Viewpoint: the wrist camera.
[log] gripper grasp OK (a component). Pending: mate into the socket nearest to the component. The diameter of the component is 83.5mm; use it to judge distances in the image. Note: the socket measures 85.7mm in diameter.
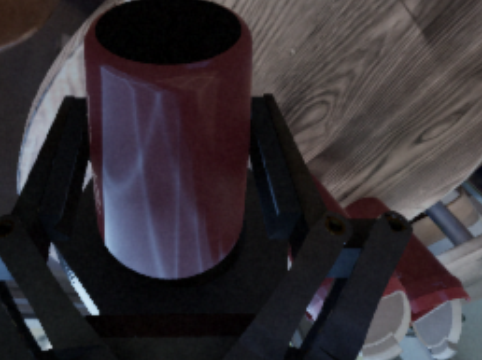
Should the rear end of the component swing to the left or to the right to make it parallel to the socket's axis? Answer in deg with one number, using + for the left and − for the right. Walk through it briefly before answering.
Leading end at x=170, y=204
50 mm back along its center line: x=169, y=145
If it were straight, that would be at x=175, y=144
The difference has a component of 5.9 px to the left
At about 2.08 px/mm, that's 5.9 / 2.08 = 2.8 mm
Its rear end leans asin(2.8 / 50) = 3° that way, so its leading end points to the right
Answer: -3
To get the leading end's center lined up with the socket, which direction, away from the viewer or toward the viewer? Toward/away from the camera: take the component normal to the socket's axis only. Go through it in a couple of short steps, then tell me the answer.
Leading end at x=170, y=204, socket at x=179, y=218
Gap along the axis ≈ 26.8 mm
Pushed straight in, it lands at x=168, y=228
Its miss has a component of 12.0 px toward the viewer
Scale that way ≈ 1.41 px/mm
Offset = 12.0 / 1.41 = 8.5 mm
Answer: away
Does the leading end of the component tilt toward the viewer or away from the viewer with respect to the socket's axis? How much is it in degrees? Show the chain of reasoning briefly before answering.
Leading end at x=170, y=204
50 mm back along its center line: x=169, y=145
If it were straight, that would be at x=175, y=144
The difference has a component of 1.0 px toward the viewer
At about 1.51 px/mm, that's 1.0 / 1.51 = 0.7 mm
Its rear end leans asin(0.7 / 50) = 1° that way, so its leading end points away from the viewer
Answer: away, 1°
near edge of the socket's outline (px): x=173, y=287
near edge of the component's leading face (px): x=161, y=278
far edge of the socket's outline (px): x=184, y=167
